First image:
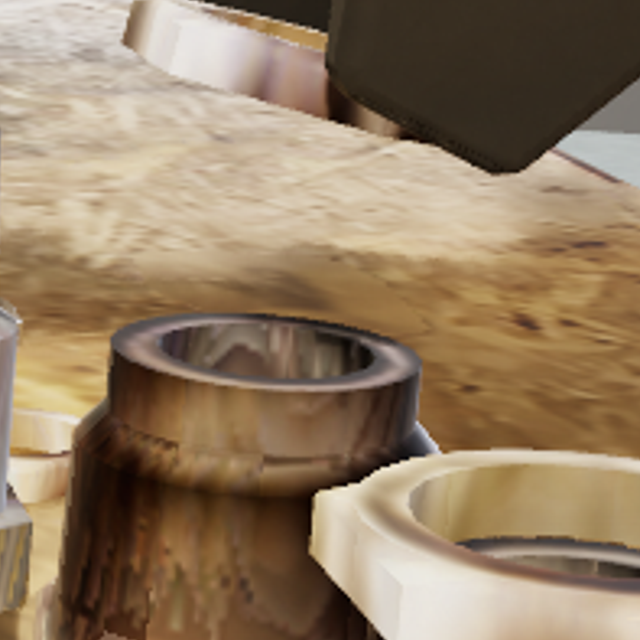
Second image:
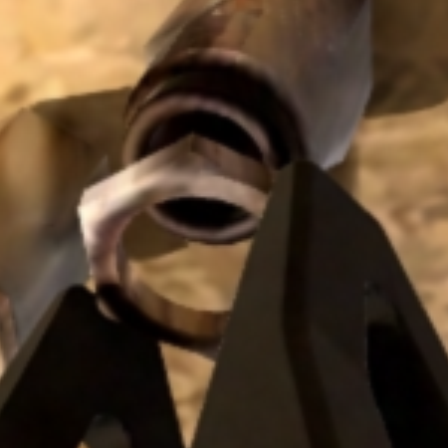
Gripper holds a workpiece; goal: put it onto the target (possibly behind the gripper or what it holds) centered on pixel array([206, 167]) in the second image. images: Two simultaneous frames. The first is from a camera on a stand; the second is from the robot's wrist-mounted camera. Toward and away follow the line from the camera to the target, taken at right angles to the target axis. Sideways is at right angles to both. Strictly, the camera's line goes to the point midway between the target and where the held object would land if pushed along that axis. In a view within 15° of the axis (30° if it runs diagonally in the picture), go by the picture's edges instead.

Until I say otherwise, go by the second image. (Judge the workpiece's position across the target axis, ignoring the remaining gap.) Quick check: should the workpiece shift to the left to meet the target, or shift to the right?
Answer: It should shift to the left.

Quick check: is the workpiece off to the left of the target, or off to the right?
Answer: It's off to the right.

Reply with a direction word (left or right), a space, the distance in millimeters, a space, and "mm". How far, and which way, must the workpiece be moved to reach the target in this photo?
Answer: left 4.5 mm

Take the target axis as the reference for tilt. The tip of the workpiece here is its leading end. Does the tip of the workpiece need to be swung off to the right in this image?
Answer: Yes.

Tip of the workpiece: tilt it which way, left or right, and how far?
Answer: 10° to the right

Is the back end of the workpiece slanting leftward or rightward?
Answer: It slants rightward.

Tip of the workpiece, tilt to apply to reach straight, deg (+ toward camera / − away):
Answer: -5°

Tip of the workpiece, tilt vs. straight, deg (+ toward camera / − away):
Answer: 5°

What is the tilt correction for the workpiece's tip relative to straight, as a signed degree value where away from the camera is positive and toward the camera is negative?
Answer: +5°
